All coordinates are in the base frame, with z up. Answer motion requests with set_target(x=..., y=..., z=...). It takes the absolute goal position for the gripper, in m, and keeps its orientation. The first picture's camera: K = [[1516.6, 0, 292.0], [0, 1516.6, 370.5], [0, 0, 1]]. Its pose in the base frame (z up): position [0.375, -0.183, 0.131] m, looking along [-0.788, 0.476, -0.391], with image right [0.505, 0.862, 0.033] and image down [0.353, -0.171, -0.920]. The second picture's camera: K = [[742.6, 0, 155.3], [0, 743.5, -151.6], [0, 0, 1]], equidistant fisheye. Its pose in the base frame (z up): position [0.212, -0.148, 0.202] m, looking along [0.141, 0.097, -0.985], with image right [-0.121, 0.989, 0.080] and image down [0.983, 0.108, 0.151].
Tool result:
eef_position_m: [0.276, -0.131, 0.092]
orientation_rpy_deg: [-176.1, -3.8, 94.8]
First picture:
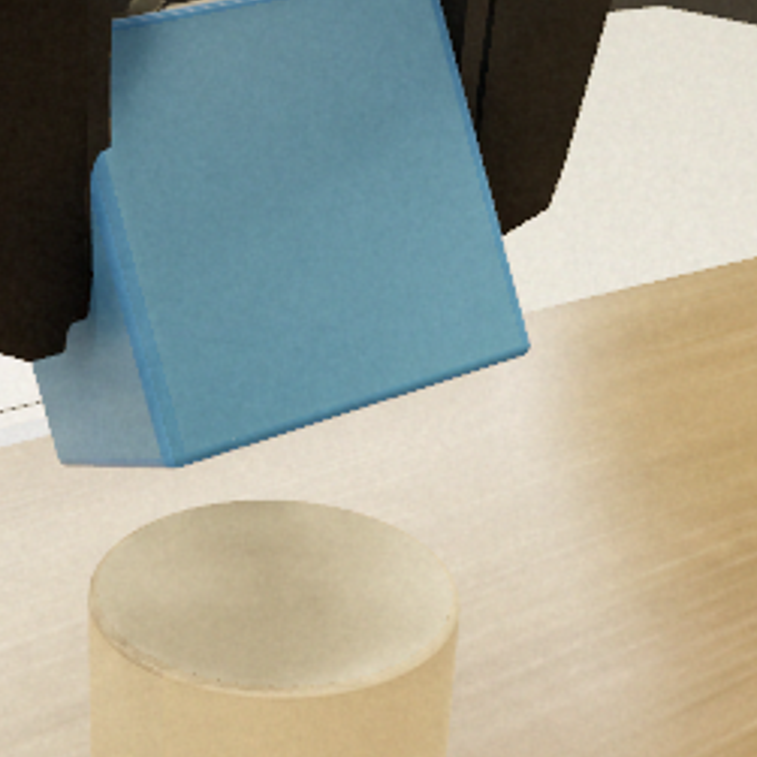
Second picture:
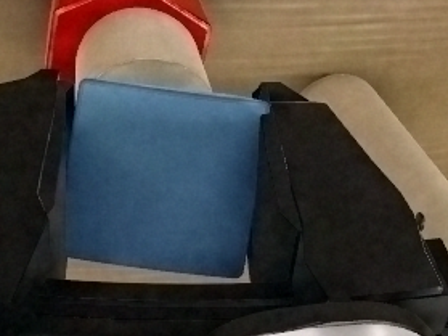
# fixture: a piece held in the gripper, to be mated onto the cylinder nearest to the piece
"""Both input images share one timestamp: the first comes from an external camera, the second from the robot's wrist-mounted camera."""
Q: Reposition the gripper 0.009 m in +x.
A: set_target(x=0.285, y=-0.131, z=0.092)
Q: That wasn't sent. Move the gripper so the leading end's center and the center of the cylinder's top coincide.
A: set_target(x=0.276, y=-0.131, z=0.078)
